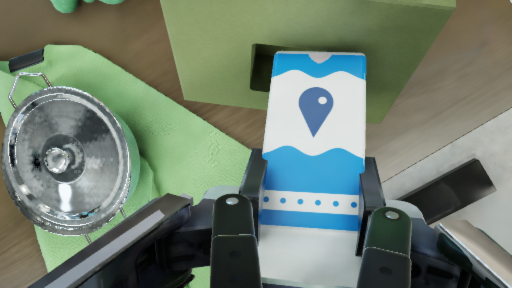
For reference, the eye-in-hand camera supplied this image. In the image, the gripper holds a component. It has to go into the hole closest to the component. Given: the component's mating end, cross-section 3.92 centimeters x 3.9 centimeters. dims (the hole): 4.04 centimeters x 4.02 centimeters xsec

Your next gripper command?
Twist the component 10° clockwise, as seen from its tail end. Shift the component 12.4 mm left and 4.2 mm away from the camera. Then guide it straight in.
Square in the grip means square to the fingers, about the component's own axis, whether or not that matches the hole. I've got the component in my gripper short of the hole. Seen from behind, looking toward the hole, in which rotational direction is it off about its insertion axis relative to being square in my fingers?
Counter-clockwise
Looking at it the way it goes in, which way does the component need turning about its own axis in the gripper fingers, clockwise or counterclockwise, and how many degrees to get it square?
4° clockwise
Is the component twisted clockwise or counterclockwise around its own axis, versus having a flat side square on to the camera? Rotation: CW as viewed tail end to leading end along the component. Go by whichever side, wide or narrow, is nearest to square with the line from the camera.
counterclockwise
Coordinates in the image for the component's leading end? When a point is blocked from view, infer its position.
(319, 73)
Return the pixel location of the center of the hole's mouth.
(292, 73)
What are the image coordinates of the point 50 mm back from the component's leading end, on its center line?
(312, 175)
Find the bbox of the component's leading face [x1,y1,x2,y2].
[274, 48, 364, 95]
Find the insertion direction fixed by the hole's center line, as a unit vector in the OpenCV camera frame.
[0.12, -0.91, 0.40]
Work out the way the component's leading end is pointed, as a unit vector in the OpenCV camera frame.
[0.11, -0.91, 0.39]
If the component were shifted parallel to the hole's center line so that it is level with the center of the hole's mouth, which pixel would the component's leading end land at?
(319, 70)
